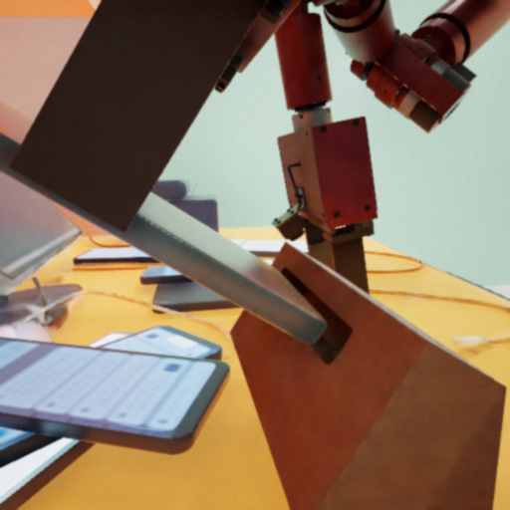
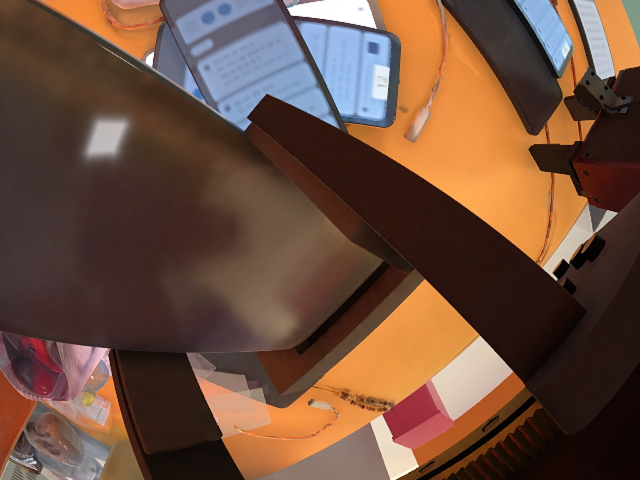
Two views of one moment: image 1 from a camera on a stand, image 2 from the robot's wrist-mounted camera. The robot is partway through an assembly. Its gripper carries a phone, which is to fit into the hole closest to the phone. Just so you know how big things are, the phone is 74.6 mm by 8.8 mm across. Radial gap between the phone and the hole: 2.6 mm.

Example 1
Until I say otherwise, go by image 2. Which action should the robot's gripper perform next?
It's lined up and straight, so push it straight in.
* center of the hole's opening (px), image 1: (301, 305)
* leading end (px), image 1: (295, 302)
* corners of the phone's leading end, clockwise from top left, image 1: (281, 271), (332, 326), (317, 348), (271, 286)
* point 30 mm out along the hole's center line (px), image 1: (236, 269)
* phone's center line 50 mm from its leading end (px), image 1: (184, 236)
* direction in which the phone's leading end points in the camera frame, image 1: [0.82, 0.50, 0.27]
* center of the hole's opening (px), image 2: (341, 298)
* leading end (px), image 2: (338, 298)
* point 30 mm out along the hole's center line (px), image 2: (307, 291)
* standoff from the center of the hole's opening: 0.28 cm
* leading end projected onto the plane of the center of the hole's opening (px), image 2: (341, 298)
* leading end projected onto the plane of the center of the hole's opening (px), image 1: (301, 305)
